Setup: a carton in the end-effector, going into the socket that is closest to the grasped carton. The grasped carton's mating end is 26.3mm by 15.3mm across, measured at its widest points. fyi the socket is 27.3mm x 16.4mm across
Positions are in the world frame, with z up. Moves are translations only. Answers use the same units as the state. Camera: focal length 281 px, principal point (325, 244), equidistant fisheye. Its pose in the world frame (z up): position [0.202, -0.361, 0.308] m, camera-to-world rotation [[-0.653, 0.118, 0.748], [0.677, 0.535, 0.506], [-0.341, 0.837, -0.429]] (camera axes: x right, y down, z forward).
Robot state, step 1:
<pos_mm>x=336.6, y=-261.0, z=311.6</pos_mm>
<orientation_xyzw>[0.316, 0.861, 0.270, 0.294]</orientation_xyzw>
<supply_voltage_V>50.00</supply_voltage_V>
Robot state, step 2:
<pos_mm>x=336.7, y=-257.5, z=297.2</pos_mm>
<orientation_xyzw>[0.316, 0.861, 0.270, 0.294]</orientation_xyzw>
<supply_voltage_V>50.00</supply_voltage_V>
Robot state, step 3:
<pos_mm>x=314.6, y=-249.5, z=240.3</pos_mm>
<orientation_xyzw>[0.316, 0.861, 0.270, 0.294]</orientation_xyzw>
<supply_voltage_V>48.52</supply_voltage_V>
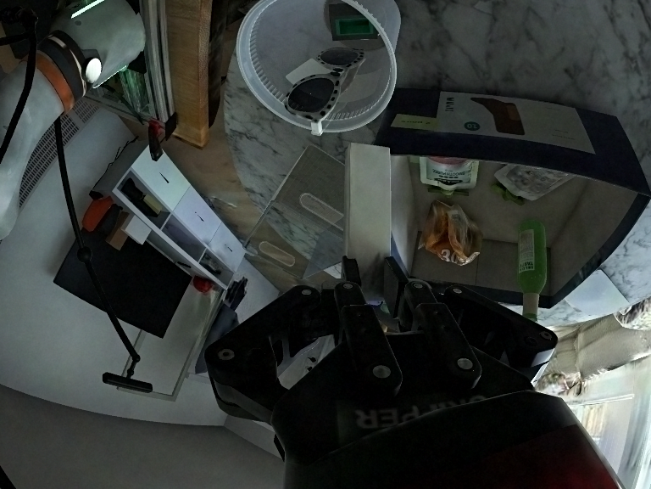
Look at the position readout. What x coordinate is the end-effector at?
314.6
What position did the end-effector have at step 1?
x=336.6, y=-261.0, z=311.6
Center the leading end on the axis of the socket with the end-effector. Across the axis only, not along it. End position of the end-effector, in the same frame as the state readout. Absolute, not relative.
x=315.0, y=-249.1, z=240.1
